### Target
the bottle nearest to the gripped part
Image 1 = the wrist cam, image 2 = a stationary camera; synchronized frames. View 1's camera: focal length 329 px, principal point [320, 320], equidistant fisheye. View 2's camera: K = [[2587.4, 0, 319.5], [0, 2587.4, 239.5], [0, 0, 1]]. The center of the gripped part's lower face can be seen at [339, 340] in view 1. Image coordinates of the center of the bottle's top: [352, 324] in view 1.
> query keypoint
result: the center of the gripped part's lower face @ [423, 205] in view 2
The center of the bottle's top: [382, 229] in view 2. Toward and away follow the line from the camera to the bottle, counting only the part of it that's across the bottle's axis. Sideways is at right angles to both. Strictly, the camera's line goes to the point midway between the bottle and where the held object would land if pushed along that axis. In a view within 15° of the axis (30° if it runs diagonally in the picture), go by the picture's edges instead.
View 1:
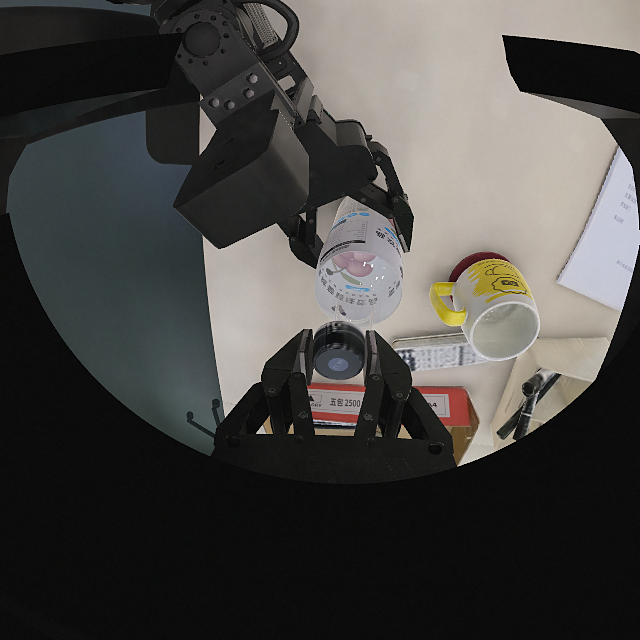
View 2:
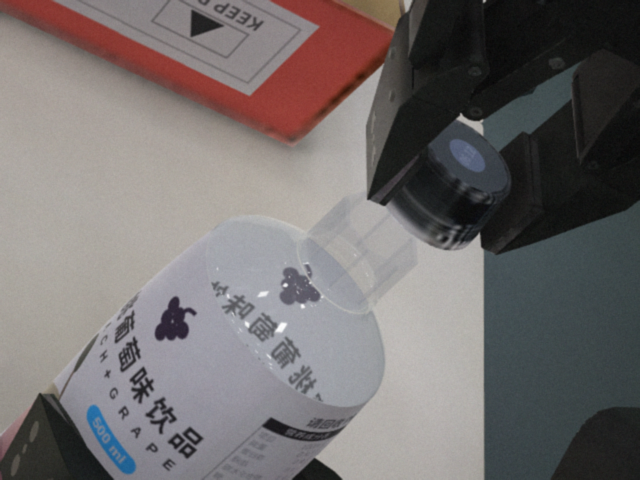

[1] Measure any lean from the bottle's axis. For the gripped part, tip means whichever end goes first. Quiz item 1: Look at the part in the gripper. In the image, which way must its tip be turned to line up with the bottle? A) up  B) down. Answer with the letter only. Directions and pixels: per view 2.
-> A
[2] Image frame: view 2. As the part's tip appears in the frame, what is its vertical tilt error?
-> Tip tilted down
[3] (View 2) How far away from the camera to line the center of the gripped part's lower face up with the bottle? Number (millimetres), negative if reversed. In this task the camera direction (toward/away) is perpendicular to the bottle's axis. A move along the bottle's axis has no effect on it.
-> -8.5
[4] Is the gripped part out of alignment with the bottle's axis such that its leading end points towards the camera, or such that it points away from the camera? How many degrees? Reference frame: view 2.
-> away, 1 deg
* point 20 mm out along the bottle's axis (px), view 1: [349, 346]
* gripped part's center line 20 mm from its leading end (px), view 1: [338, 364]
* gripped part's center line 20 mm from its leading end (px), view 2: [467, 156]
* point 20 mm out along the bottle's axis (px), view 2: [430, 184]
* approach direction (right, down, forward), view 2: [-0.62, 0.59, 0.52]
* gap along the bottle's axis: 9.5 mm
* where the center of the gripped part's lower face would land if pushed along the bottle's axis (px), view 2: [401, 226]
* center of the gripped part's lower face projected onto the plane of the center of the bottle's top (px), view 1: [341, 330]
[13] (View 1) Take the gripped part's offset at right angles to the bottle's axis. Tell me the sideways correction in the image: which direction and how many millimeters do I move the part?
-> Right, 6.7 mm
